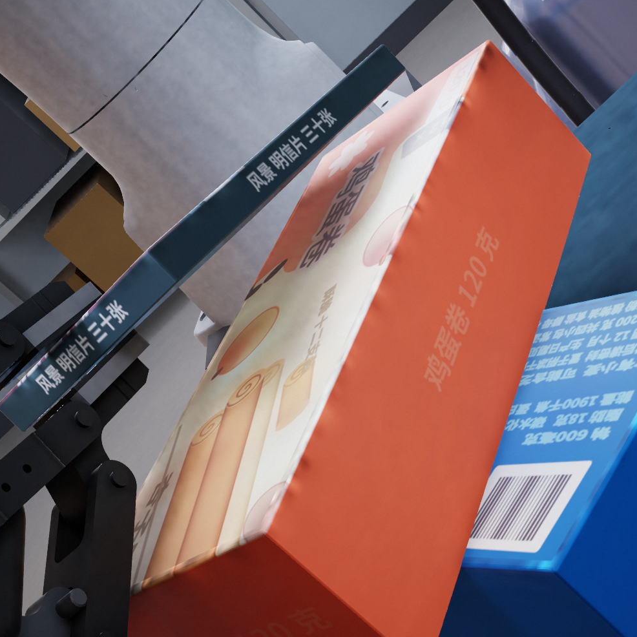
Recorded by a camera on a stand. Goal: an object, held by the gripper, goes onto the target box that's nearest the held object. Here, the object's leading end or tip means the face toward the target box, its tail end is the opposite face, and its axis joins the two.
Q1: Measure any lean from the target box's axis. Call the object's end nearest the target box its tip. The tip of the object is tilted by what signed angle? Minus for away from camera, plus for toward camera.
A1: +13°
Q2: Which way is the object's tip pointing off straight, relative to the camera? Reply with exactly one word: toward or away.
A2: toward
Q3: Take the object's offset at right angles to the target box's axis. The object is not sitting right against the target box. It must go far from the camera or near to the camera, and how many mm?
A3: Near to the camera, by 30.9 mm.
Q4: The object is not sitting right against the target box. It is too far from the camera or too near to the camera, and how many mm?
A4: Too far from the camera, by 30.9 mm.
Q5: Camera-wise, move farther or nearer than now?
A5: Nearer
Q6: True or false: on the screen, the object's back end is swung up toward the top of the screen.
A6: True
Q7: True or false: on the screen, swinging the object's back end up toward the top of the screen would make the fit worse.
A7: True
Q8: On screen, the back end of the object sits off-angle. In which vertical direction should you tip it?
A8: Down
